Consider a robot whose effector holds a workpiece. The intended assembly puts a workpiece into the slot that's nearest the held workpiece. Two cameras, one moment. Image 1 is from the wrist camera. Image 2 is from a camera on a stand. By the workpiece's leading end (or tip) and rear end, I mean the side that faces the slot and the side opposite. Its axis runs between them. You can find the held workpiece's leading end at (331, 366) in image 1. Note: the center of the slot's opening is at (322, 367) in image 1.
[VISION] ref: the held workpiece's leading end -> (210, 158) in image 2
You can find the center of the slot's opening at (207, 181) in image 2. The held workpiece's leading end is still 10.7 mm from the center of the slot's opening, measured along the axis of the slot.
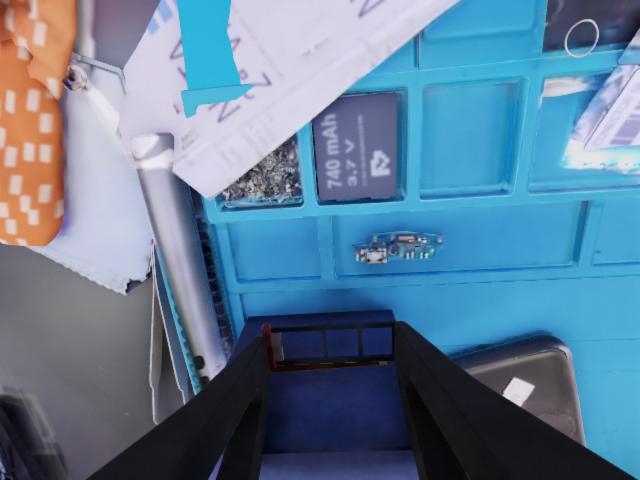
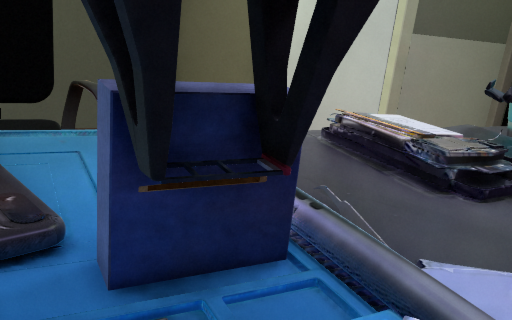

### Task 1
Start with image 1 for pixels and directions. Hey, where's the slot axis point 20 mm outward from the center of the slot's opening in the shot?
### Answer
(318, 320)
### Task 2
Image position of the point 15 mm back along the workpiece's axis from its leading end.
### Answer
(328, 326)
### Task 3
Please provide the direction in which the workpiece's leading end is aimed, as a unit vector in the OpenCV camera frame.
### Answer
[0.07, 0.95, 0.31]
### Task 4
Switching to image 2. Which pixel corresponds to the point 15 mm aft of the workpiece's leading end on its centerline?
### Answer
(230, 174)
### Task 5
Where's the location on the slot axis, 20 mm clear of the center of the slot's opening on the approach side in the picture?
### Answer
(231, 203)
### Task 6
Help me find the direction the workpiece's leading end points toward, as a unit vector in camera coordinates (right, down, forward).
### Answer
[-0.46, -0.31, 0.83]
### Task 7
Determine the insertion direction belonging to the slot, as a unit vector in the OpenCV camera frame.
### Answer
[-0.46, -0.30, 0.83]
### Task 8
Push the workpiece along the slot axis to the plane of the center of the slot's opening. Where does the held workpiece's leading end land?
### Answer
(198, 149)
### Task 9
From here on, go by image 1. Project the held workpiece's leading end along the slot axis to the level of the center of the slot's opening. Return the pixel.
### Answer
(334, 392)
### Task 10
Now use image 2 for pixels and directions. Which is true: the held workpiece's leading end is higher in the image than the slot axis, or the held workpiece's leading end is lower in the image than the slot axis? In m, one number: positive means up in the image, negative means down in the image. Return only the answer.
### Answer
+0.0122
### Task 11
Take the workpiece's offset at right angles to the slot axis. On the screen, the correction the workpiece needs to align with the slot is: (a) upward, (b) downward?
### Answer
(b) downward
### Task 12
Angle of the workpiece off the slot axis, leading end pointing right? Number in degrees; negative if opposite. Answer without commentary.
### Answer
0
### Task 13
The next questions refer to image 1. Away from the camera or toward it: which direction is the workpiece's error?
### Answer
Toward the camera.
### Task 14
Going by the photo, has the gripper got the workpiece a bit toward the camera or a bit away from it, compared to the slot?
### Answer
A bit toward the camera, 12.1 mm.
